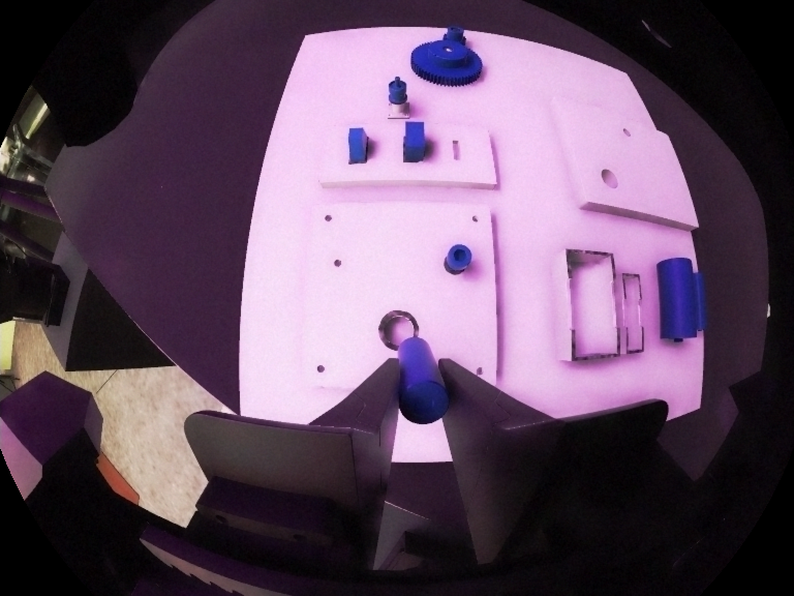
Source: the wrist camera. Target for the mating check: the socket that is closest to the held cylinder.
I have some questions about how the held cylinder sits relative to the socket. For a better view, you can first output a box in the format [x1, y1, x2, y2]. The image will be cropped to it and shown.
[350, 280, 500, 430]
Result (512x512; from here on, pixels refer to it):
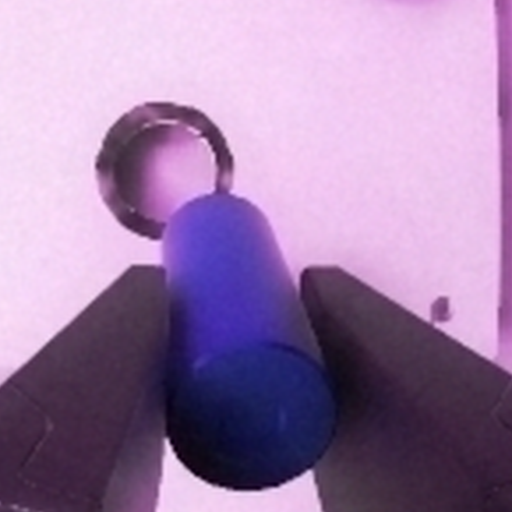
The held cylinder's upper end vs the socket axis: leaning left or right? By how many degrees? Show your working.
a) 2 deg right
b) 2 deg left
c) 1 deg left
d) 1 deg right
Leading end at (218, 247)
30 mm back along its center line: (236, 336)
If it were straight, that would be at (228, 261)
The difference has a component of 8.6 px right
At about 9.5 px/mm, that's 8.6 / 9.5 = 0.9 mm
Its upper end leans asin(0.9 / 30) = 2° that way, so its leading end points left
Answer: a
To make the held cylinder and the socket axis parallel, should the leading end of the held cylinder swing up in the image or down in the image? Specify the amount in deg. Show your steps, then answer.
Leading end at (218, 247)
30 mm back along its center line: (236, 336)
If it were straight, that would be at (228, 261)
The difference has a component of 76.2 px down in the image
At about 9.38 px/mm, that's 76.2 / 9.38 = 8.1 mm
Its upper end leans asin(8.1 / 30) = 16° that way, so its leading end points up in the image
Answer: 16 deg down
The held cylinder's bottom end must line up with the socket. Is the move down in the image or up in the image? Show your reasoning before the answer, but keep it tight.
Leading end at (218, 247), socket at (165, 171)
Gap along the axis ≈ 26.7 mm
Pushed straight in, it lands at (212, 239)
Its miss has a component of 68.7 px down in the image
Scale that way ≈ 6.18 px/mm
Offset = 68.7 / 6.18 = 11.1 mm
Answer: up
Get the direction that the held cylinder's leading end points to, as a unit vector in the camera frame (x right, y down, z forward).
[-0.01, -0.13, 0.99]
